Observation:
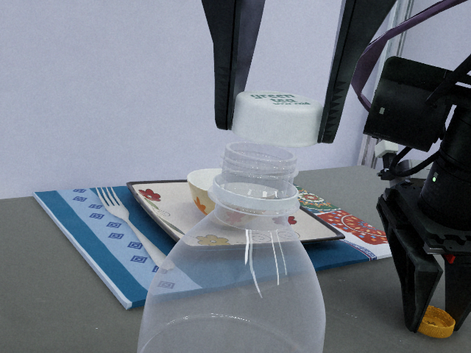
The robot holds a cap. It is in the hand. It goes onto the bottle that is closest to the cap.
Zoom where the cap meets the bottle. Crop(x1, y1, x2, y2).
crop(210, 70, 380, 240)
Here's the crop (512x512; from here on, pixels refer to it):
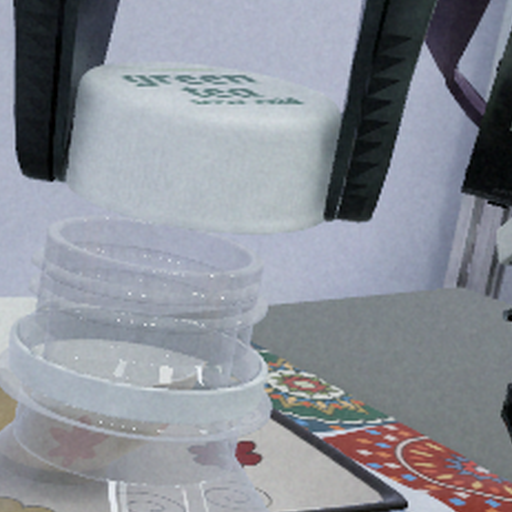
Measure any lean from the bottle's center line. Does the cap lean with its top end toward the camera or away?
toward
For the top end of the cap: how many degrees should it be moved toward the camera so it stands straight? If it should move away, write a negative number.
-4°
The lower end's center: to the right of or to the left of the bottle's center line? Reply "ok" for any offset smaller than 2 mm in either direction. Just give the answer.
right
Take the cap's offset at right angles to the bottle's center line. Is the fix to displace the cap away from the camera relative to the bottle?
No
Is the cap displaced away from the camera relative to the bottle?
Yes
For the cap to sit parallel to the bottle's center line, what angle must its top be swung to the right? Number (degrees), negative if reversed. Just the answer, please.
1
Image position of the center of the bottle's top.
(155, 243)
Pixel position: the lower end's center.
(196, 194)
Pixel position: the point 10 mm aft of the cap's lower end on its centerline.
(208, 109)
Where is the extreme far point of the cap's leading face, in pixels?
(200, 163)
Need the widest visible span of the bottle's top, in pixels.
219 px
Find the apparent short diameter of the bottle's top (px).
49 px
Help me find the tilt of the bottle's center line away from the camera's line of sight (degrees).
77 degrees
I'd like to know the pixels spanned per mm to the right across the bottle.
8.9
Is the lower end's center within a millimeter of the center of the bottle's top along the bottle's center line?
no
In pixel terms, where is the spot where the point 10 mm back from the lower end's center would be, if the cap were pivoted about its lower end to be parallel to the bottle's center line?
(210, 108)
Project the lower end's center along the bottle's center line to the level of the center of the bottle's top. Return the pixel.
(188, 239)
